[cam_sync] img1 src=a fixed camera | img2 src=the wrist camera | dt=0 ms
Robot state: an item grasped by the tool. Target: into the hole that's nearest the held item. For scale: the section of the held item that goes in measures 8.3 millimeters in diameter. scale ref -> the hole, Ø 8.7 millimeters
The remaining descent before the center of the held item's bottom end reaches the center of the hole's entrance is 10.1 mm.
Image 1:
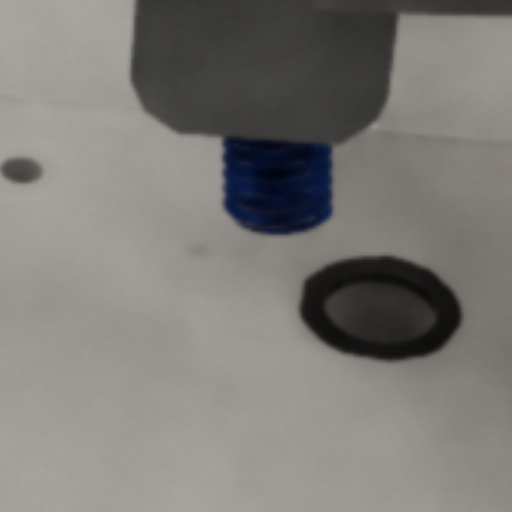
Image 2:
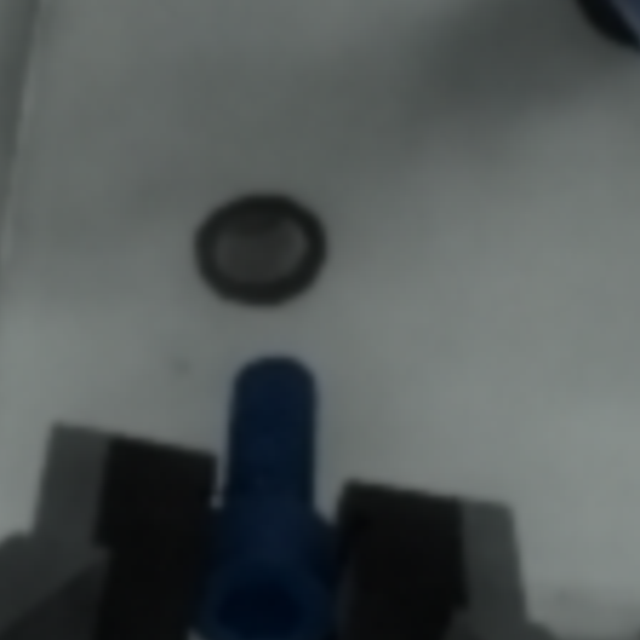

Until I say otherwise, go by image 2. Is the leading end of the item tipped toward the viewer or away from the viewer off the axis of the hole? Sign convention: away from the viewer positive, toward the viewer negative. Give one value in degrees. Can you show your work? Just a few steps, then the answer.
Leading end at (275, 389)
20 mm back along its center line: (266, 541)
If it were straight, that would be at (303, 525)
The difference has a component of 10.8 px away from the viewer
At about 8.73 px/mm, that's 10.8 / 8.73 = 1.2 mm
Its rear end leans asin(1.2 / 20) = 3° that way, so its leading end points toward the viewer
So: -3
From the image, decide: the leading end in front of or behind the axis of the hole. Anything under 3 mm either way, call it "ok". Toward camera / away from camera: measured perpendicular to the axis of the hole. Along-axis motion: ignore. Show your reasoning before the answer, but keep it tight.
Image 2: leading end at (275, 389), hole at (261, 251)
Image 1: leading end at (278, 209), hole at (380, 307)
Let g be the gap along the axis, d the offset away from image 2's camera, and s the offset to the right in image 2
s ≈ -1.5 mm
In image 2 it looks 13.0 mm out along the axis: 0.54 g + 0.84 d + 0.01 s = 13.0
In image 1 it looks 6.3 mm out along the axis: 0.79 g - 0.28 d - 0.55 s = 6.3
Solving: g = 10.1 mm, d = 9.0 mm
So: behind
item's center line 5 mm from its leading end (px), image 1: (276, 151)
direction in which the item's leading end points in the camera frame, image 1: [0.01, 0.87, 0.50]
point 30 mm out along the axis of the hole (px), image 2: (303, 440)
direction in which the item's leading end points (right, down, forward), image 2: [0.06, -0.69, 0.72]
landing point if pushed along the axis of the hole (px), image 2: (262, 329)
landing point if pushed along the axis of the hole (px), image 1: (265, 313)
